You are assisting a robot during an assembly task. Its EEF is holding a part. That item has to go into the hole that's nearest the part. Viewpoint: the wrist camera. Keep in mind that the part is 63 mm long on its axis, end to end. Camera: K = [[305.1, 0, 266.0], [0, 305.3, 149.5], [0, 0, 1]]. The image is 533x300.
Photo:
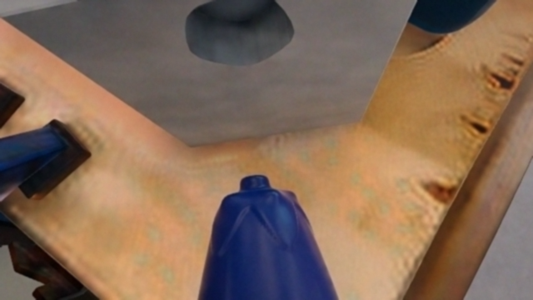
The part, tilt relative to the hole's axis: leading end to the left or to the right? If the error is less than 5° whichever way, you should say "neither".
neither
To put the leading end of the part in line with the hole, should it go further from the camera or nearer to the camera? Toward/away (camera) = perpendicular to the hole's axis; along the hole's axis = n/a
nearer
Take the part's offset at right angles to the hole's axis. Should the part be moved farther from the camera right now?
No
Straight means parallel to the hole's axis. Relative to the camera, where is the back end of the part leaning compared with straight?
Away from the camera
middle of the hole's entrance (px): (239, 36)
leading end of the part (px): (253, 175)
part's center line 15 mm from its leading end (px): (260, 238)
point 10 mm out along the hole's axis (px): (243, 73)
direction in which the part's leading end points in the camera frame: [-0.11, -0.97, 0.22]
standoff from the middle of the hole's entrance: 31.4 mm
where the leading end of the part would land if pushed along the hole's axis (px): (242, 63)
